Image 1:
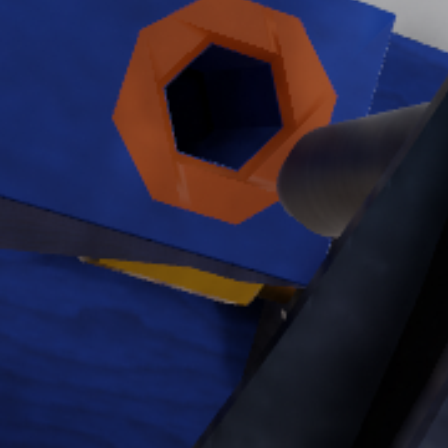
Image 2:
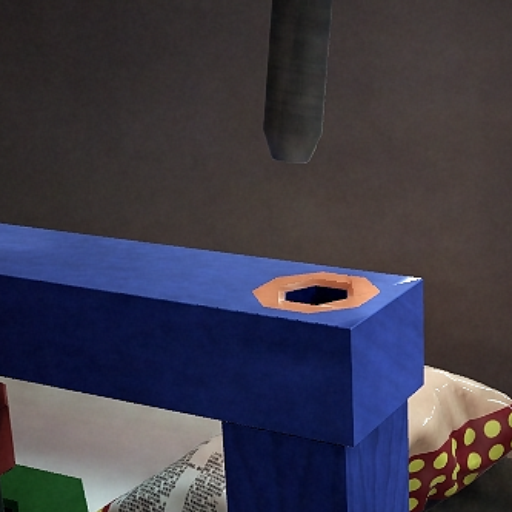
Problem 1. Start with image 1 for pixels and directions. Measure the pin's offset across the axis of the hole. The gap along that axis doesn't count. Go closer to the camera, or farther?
Farther.
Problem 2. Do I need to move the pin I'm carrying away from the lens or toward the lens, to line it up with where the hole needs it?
I need to move it away from the lens.
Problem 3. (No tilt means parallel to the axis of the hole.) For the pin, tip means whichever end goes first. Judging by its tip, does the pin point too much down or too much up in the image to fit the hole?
down
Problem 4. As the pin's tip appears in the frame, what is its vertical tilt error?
Tip tilted down
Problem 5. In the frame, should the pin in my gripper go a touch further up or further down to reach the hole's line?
up
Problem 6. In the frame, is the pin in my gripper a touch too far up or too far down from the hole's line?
down
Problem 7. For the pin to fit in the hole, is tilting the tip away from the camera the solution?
Yes
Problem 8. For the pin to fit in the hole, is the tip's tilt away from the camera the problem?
No
